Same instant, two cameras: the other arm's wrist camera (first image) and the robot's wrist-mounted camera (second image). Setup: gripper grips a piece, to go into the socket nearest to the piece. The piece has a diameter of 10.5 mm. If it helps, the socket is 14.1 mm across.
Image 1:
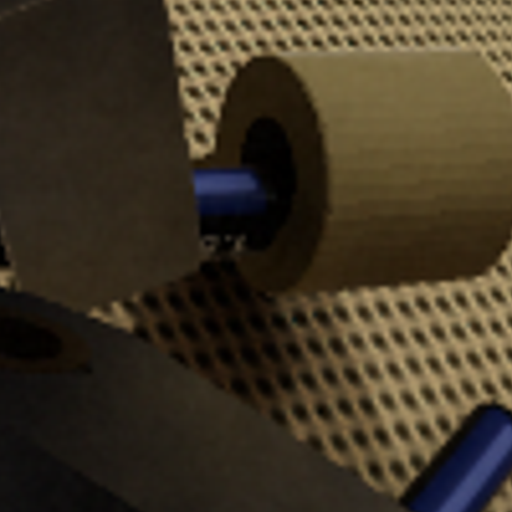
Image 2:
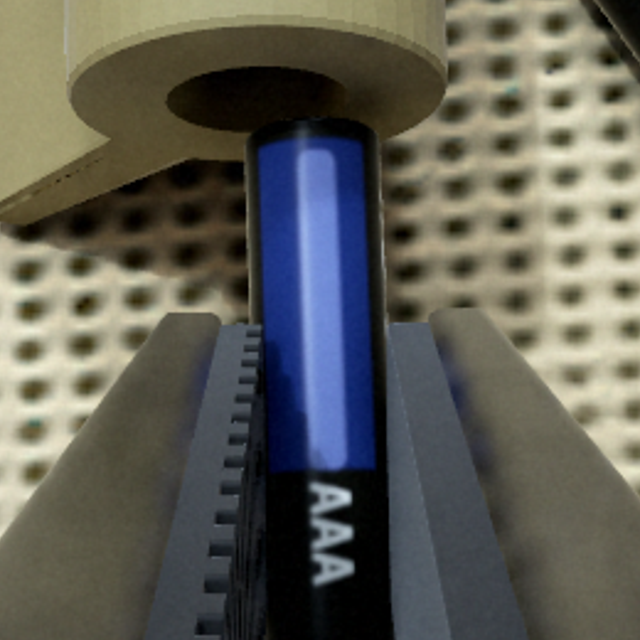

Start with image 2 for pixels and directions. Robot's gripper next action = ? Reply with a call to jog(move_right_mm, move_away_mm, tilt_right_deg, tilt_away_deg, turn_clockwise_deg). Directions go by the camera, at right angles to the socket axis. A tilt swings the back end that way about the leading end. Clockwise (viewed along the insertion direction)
jog(-4.1, -1.9, 0, 1, 0)
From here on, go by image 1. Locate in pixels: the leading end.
(260, 210)
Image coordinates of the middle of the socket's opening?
(266, 174)
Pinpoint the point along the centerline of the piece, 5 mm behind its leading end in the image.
(227, 212)
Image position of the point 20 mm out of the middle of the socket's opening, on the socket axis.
(131, 181)
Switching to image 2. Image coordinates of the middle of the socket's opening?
(258, 101)
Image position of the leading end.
(311, 134)
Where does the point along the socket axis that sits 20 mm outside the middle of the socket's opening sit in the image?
(266, 356)
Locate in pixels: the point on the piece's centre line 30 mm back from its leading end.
(325, 515)
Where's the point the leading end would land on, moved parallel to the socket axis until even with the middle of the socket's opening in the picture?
(310, 108)
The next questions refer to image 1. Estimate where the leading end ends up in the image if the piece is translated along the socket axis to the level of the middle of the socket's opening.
(274, 210)
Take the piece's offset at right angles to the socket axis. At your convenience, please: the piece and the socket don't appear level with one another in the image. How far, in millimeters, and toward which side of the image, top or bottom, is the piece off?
Toward the bottom, 4.3 mm
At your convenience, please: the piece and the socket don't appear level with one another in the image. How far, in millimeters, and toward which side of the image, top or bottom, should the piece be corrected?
Toward the top, 4.3 mm
